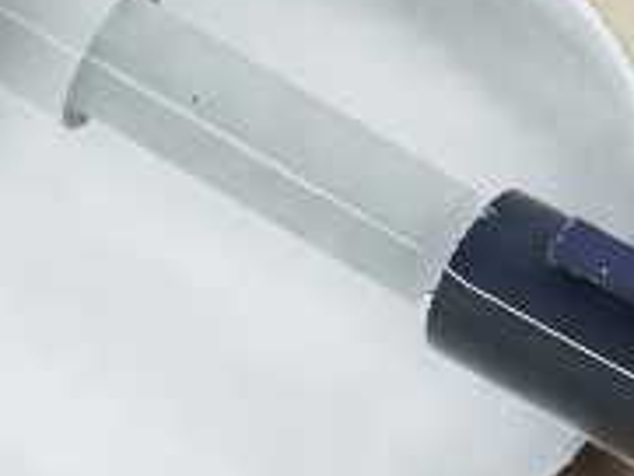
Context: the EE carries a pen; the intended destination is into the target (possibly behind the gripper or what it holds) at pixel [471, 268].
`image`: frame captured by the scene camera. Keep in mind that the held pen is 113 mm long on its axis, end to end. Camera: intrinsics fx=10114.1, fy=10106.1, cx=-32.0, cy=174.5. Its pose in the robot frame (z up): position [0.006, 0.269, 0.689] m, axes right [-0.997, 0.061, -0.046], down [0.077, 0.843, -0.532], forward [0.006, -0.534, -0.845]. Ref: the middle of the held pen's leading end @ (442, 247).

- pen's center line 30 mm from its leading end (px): (70, 30)
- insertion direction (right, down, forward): [0.83, 0.46, -0.33]
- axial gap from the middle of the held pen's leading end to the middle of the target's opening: 3.0 mm
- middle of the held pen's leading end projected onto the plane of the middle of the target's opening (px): (479, 267)
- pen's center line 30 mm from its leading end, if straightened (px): (70, 44)
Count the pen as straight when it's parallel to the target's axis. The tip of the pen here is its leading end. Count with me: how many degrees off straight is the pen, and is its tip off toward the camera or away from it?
3 degrees, away from the camera.
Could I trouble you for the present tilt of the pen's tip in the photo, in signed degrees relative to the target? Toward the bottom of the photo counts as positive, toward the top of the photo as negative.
+2°
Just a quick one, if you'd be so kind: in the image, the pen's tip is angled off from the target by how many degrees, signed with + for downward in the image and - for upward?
+2°
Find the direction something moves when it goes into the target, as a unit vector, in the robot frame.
[-0.79, 0.61, 0.00]
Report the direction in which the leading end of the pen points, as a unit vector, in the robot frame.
[-0.79, 0.61, -0.06]
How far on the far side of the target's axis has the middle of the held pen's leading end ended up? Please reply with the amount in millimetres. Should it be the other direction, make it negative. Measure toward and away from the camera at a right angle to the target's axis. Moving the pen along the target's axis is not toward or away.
1.6
